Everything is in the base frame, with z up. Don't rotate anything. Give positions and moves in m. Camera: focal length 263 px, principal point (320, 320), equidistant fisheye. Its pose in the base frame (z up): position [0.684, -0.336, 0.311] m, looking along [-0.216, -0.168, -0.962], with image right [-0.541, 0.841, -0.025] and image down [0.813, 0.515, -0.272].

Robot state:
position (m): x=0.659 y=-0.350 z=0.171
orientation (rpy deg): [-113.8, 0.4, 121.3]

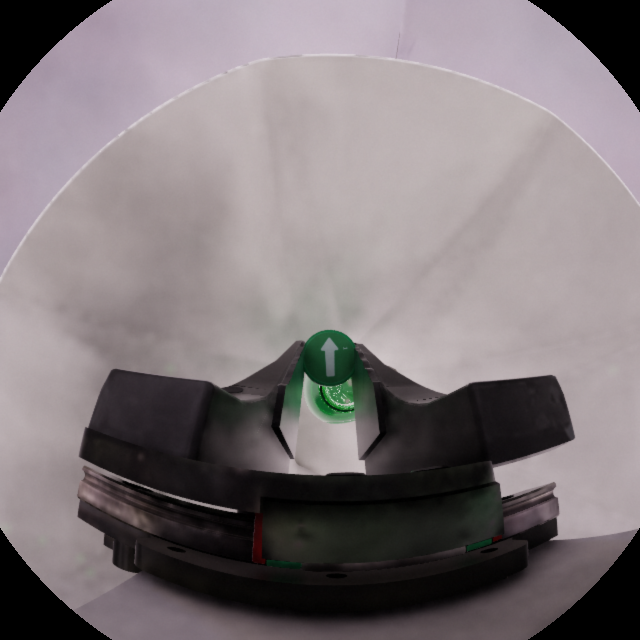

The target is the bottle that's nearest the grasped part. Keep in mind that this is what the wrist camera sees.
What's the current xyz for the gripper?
x=0.659 y=-0.350 z=0.171
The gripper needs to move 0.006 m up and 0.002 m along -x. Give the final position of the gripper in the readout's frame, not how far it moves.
x=0.657 y=-0.350 z=0.177
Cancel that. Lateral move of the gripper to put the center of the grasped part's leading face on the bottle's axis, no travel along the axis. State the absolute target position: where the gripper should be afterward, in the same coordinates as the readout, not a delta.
x=0.666 y=-0.334 z=0.171
